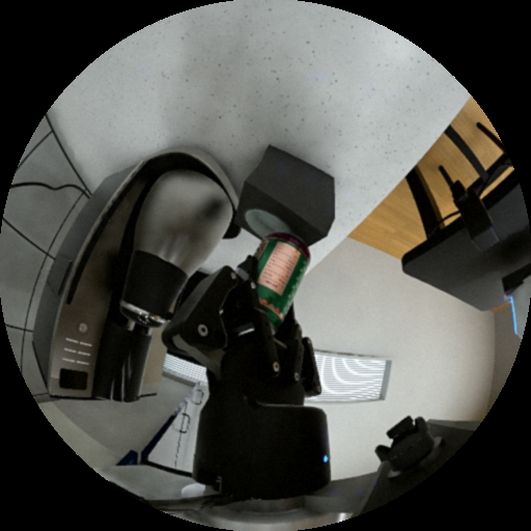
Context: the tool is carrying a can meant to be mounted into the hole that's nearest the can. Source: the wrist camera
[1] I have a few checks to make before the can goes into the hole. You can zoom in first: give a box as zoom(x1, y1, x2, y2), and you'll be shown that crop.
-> zoom(220, 210, 360, 350)
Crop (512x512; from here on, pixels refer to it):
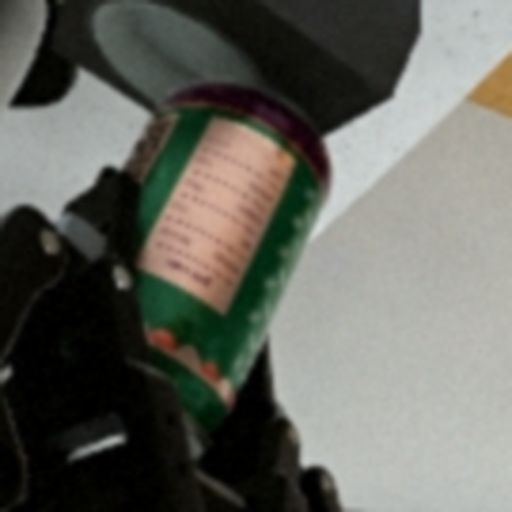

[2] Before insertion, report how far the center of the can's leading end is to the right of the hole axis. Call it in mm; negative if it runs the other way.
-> 30.7

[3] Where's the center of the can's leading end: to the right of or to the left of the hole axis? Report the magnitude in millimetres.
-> 30.7 mm right

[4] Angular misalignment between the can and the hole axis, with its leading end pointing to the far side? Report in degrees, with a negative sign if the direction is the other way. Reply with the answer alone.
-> 13.7

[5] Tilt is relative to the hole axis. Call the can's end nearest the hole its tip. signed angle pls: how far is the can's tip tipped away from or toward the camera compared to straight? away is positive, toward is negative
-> +13.7°

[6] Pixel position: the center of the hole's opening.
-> (175, 68)

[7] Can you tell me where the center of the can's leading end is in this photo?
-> (247, 140)

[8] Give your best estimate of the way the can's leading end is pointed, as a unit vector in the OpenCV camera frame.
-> [0.42, -0.75, 0.51]

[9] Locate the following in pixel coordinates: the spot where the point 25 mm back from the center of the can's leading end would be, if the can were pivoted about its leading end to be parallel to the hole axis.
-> (209, 207)

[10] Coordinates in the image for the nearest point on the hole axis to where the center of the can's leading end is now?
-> (159, 92)

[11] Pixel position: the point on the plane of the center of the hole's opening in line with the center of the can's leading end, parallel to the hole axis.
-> (262, 114)
